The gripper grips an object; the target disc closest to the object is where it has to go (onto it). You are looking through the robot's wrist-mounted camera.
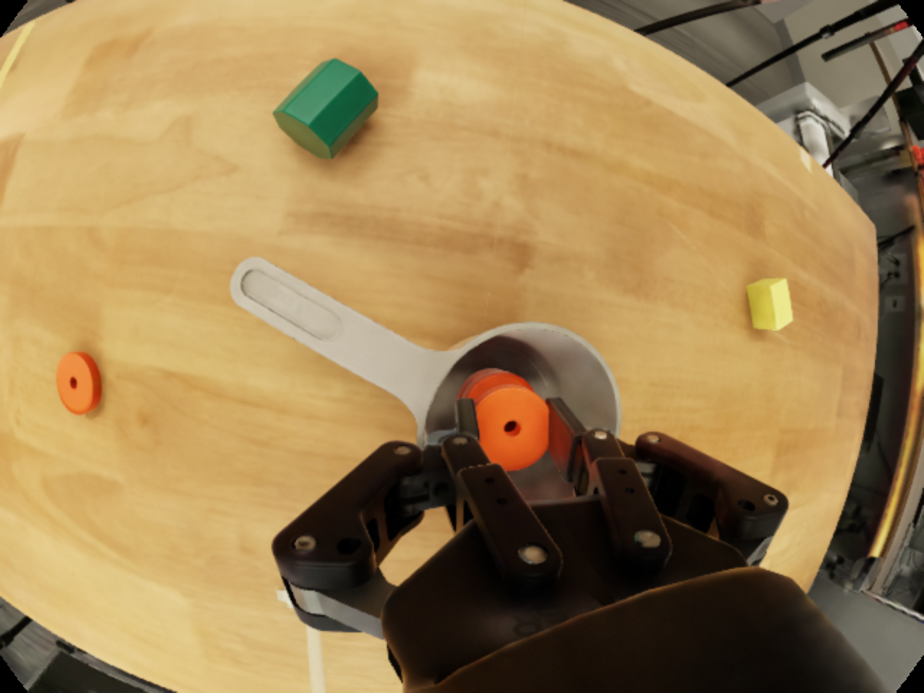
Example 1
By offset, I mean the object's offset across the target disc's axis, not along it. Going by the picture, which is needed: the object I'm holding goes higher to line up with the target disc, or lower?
higher
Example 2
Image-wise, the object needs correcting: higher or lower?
Higher
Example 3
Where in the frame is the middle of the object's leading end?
(507, 425)
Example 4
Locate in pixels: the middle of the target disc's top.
(502, 412)
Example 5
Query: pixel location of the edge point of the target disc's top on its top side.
(502, 372)
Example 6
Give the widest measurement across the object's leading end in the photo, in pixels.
83 px
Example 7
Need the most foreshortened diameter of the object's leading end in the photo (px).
78 px
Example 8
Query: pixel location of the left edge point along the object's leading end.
(466, 426)
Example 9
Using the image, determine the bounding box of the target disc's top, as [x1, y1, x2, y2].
[463, 372, 538, 449]
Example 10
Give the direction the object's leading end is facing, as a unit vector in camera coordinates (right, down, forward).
[-0.05, -0.01, 1.00]
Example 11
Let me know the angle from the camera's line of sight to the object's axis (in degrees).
16°
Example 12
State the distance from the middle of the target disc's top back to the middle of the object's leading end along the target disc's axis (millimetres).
9.2 mm
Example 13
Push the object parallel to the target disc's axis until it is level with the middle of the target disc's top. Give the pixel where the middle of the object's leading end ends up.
(501, 420)
